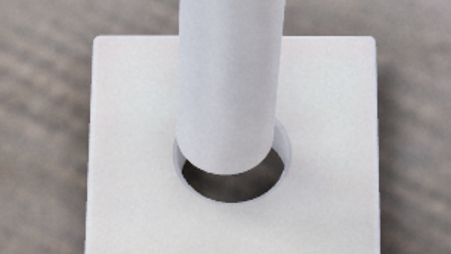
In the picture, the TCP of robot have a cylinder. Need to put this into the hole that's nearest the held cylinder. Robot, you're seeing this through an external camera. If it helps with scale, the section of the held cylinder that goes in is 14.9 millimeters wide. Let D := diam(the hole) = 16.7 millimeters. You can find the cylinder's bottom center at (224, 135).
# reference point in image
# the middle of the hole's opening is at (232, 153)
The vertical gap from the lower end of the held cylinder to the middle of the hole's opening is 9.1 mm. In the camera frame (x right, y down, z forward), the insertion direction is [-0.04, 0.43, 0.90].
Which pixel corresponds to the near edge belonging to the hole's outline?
(235, 201)
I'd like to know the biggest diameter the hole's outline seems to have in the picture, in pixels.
110 px
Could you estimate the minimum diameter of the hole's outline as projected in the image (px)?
95 px
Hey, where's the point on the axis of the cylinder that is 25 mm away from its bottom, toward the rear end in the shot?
(227, 37)
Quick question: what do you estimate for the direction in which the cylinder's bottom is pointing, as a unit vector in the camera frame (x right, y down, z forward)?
[-0.08, 0.50, 0.86]
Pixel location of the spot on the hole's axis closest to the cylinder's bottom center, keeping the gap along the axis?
(230, 123)
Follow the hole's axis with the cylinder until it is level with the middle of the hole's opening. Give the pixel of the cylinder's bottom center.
(226, 164)
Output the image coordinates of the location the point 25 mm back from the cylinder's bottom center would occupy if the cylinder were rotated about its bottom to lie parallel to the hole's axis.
(220, 48)
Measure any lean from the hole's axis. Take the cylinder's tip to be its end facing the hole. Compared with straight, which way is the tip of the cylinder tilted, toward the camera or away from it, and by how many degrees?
Toward the camera, 4°
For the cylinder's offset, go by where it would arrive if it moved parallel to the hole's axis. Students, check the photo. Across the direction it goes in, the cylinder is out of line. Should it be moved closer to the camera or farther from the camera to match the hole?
Farther
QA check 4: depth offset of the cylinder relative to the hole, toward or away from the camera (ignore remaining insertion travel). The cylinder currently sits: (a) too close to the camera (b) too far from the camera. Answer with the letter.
a
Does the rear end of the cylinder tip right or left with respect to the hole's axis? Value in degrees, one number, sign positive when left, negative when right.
-3
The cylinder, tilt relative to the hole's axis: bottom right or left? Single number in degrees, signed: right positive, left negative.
-3
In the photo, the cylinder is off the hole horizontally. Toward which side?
The left side
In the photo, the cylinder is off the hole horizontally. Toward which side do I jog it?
The right side
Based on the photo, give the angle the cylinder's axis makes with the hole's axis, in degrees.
5°
